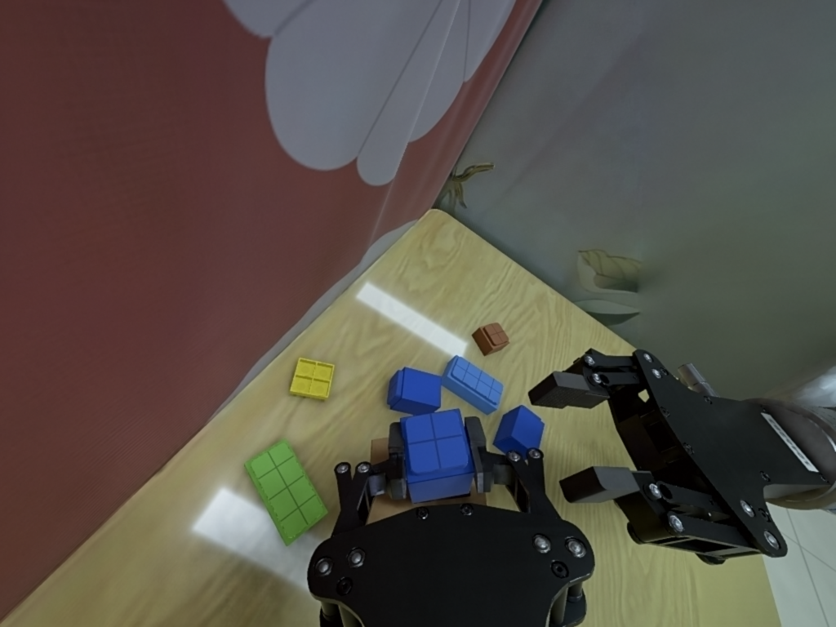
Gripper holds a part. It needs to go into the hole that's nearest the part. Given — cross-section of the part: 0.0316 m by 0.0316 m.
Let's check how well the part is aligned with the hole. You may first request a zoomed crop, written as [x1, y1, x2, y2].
[330, 360, 510, 540]
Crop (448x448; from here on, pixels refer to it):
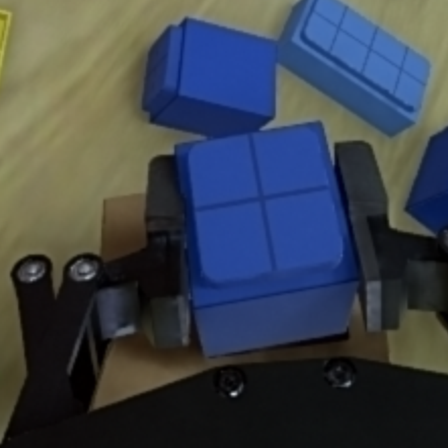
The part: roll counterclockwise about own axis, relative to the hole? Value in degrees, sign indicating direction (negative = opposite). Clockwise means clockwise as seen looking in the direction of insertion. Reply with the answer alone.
5
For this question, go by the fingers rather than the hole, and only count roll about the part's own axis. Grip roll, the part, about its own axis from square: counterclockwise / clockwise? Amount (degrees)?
5° counterclockwise
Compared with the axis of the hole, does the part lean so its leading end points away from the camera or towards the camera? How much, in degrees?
9° away
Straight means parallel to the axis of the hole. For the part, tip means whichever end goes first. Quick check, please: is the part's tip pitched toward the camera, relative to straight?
No
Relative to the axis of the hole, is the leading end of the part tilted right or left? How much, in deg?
6° left
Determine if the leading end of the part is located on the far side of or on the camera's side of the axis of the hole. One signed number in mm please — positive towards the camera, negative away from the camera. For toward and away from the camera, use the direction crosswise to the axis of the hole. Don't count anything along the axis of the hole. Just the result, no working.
4
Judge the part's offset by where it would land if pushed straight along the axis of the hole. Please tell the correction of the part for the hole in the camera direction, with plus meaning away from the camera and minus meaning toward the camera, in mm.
+4 mm
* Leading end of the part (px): (263, 268)
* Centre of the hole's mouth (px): (270, 274)
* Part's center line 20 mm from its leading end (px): (262, 239)
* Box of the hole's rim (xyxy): [201, 199, 350, 358]
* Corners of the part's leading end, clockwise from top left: (187, 210), (314, 188), (347, 332), (204, 357)
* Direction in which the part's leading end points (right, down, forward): [0.05, 0.66, 0.75]
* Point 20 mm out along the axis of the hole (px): (258, 238)
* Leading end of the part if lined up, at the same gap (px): (261, 249)
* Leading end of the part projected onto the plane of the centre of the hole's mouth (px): (272, 293)
